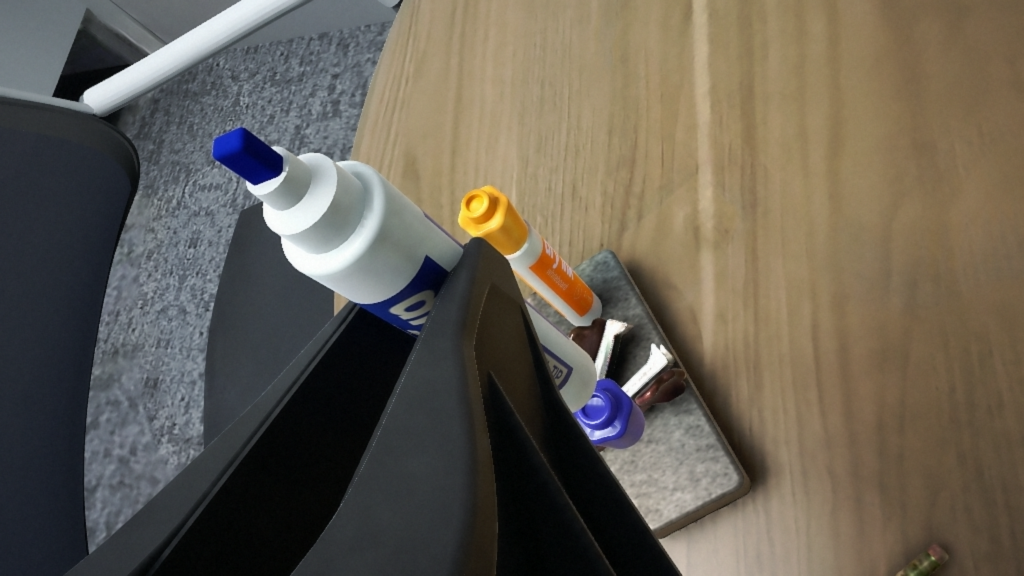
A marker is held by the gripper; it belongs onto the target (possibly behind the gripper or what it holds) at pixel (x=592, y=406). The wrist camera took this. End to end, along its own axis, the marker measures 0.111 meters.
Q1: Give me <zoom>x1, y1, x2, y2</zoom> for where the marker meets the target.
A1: <zoom>520, 290, 710, 480</zoom>
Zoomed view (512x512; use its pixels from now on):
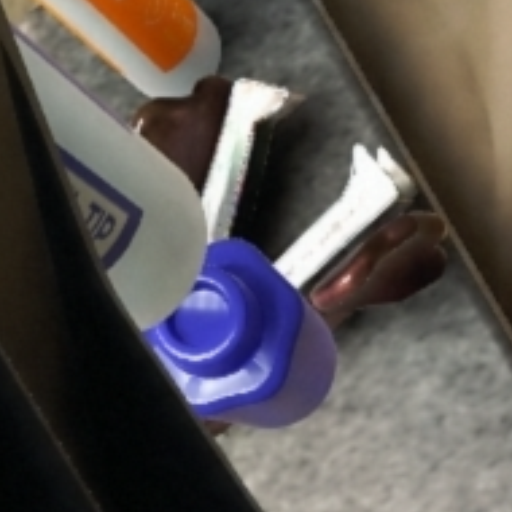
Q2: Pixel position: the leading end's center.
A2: (115, 242)
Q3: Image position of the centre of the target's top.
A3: (196, 313)
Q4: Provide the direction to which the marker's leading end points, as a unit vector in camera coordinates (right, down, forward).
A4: [0.41, 0.36, 0.84]
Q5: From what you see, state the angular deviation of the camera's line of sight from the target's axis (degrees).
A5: 21°
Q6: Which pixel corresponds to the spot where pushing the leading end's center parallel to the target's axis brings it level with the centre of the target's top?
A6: (220, 310)
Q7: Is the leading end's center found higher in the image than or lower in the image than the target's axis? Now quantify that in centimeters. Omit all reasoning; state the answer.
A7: higher, 0.01 cm
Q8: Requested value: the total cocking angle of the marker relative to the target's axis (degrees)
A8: 2°
